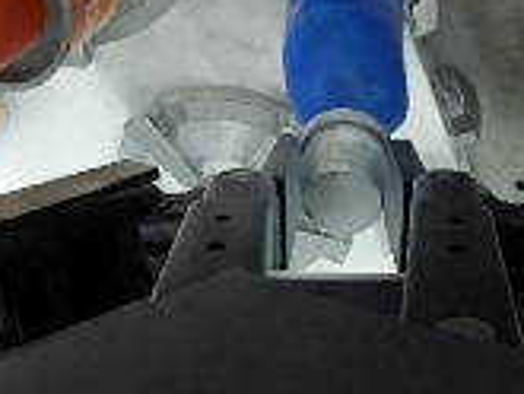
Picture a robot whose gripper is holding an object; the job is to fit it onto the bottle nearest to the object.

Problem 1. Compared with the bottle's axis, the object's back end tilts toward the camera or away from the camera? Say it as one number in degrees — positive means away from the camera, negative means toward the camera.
-3.1
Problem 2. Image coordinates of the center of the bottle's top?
(344, 105)
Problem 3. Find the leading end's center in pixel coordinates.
(344, 150)
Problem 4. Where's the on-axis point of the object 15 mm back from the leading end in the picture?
(343, 182)
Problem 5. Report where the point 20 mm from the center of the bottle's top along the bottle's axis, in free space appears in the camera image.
(344, 142)
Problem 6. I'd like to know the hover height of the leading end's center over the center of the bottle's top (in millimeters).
23.4 mm
